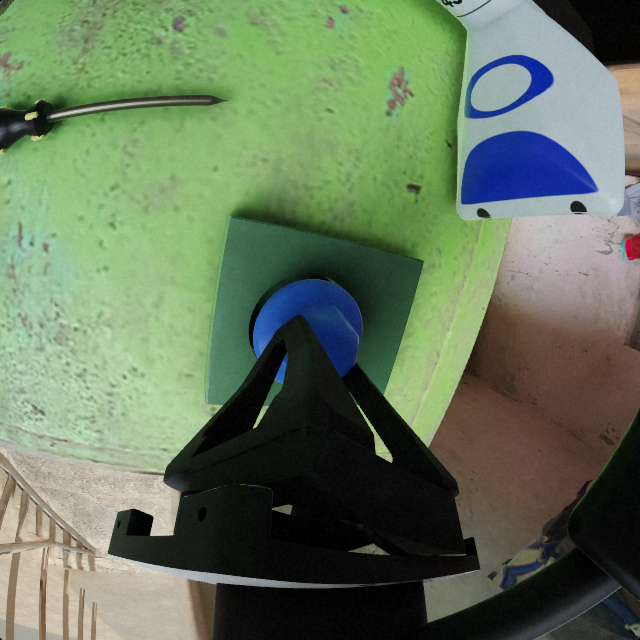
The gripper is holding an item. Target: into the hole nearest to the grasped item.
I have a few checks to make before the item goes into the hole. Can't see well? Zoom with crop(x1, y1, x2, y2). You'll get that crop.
crop(180, 210, 400, 430)
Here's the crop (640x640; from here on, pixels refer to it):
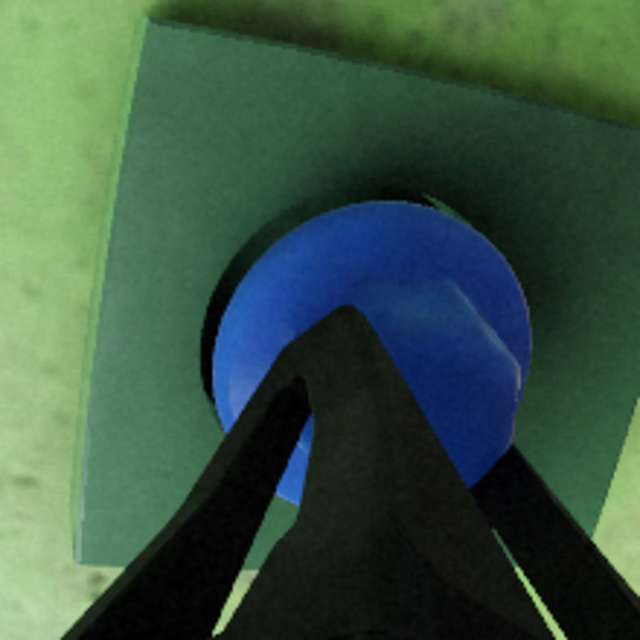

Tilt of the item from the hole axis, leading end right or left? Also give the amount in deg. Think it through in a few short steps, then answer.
Leading end at (376, 363)
20 mm back along its center line: (418, 410)
If it were straight, that would be at (420, 411)
The difference has a component of 1.8 px left
At about 6.25 px/mm, that's 1.8 / 6.25 = 0.3 mm
Its rear end leans asin(0.3 / 20) = 1° that way, so its leading end points right
Final answer: right, 1°

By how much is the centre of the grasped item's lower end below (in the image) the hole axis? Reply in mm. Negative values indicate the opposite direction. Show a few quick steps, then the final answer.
Leading end at (376, 363), hole at (362, 346)
Gap along the axis ≈ 12.8 mm
Pushed straight in, it lands at (353, 337)
Its miss has a component of 9.7 px up in the image
Scale that way ≈ 5.09 px/mm
Offset = 9.7 / 5.09 = 1.9 mm
Final answer: -1.9

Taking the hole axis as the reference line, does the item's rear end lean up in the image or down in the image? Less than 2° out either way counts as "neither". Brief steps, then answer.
Leading end at (376, 363)
20 mm back along its center line: (418, 410)
If it were straight, that would be at (420, 411)
The difference has a component of 1.9 px up in the image
At about 5.96 px/mm, that's 1.9 / 5.96 = 0.3 mm
Its rear end leans asin(0.3 / 20) = 1° that way, so its leading end points down in the image
Final answer: neither

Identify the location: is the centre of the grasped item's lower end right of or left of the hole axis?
left

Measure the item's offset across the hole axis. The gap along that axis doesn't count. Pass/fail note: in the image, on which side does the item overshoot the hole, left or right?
Left
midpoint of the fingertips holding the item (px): (399, 393)
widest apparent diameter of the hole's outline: 324 px
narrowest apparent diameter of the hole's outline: 286 px
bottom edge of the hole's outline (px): (365, 487)
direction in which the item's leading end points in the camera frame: [-0.35, -0.31, 0.88]
